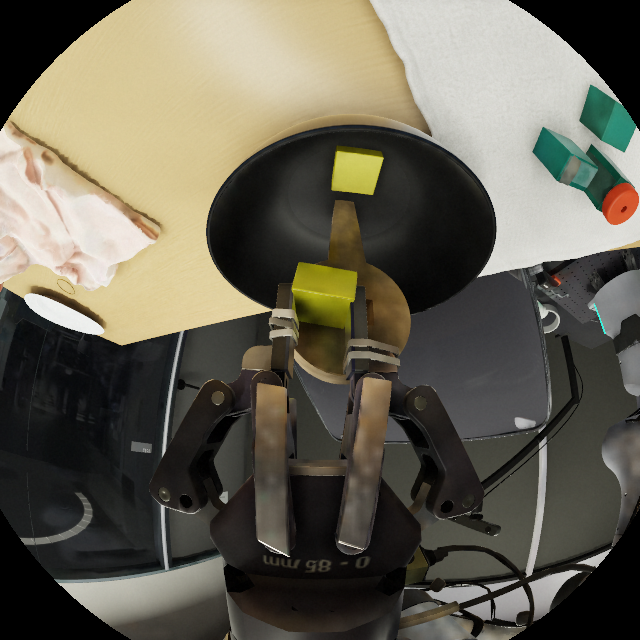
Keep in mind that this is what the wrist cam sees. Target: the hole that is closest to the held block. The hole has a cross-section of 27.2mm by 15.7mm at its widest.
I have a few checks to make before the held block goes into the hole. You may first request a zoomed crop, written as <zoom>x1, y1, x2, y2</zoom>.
<zoom>220, 200, 420, 400</zoom>
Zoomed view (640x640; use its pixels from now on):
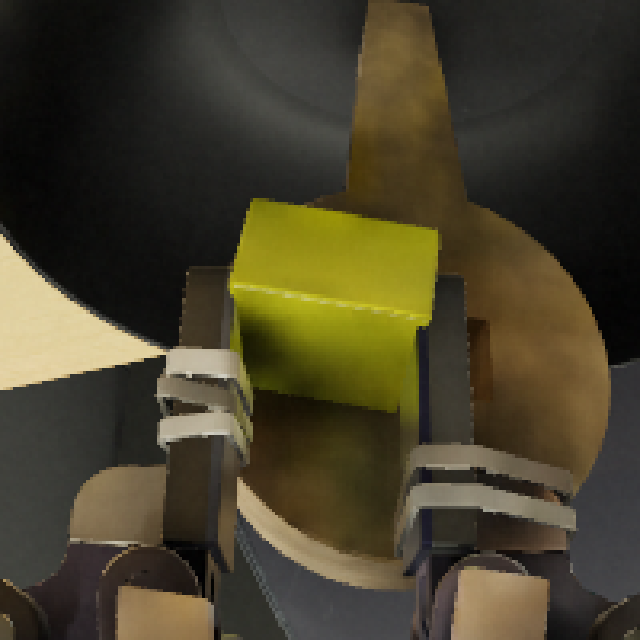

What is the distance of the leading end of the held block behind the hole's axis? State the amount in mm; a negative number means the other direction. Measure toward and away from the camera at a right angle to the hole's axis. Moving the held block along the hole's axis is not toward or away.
-6.5

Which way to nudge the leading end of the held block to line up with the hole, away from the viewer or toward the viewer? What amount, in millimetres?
Away, 6.5 mm

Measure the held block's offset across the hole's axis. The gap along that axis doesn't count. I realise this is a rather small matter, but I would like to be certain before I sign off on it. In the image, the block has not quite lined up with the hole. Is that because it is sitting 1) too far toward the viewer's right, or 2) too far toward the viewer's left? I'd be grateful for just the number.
2

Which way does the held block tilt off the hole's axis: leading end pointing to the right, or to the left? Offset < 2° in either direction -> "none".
none

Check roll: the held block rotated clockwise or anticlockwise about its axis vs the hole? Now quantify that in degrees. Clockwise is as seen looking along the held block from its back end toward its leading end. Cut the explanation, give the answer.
Clockwise, 7.8°

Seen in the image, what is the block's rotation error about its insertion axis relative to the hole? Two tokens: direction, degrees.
clockwise 7.8

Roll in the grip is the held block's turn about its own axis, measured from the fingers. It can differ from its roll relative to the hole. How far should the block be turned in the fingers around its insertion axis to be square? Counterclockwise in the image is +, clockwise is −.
8.1°

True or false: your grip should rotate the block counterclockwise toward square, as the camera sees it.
True

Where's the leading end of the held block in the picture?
(322, 359)

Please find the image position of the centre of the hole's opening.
(413, 354)

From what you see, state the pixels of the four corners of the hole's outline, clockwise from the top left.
(333, 309), (488, 319), (494, 401), (332, 393)

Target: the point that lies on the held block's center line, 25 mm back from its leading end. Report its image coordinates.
(335, 273)

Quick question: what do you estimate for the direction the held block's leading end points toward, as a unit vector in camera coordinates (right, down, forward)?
[-0.07, 0.44, 0.90]

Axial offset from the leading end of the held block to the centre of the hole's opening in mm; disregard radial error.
2.0 mm

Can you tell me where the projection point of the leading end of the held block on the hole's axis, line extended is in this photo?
(415, 349)

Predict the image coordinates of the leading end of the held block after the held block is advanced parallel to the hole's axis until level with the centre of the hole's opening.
(321, 364)

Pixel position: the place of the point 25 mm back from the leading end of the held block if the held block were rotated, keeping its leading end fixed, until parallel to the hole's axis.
(335, 279)

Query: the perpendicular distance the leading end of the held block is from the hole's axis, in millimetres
15.7 mm

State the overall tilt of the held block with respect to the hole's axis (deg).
2.2°
